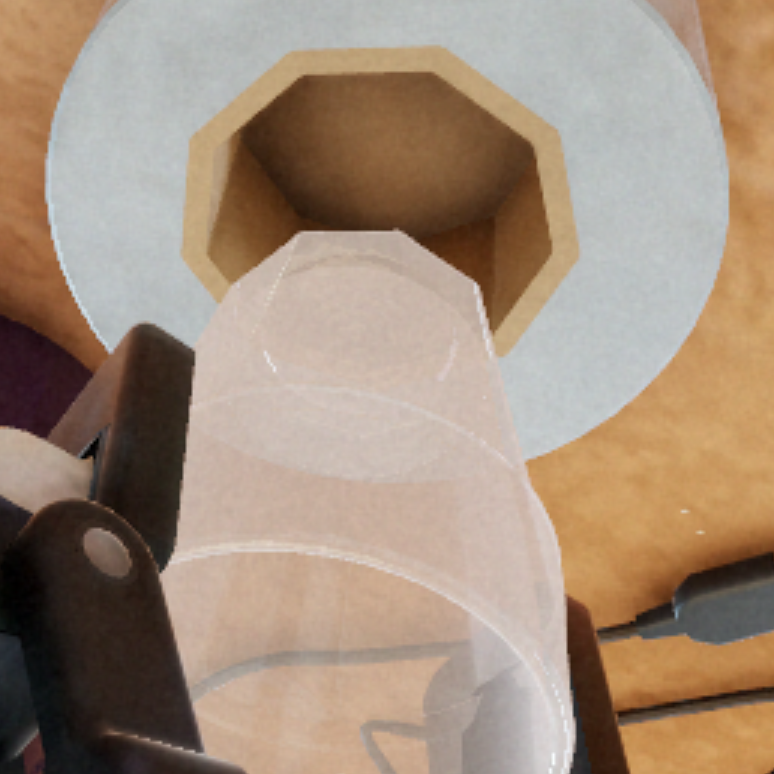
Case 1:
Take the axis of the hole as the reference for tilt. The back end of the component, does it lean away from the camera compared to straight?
Yes
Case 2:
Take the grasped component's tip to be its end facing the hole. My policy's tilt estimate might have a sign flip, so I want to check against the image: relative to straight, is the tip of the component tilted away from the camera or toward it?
The tip is tilted toward the camera.
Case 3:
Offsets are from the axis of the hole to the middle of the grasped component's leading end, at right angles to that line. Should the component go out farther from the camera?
No
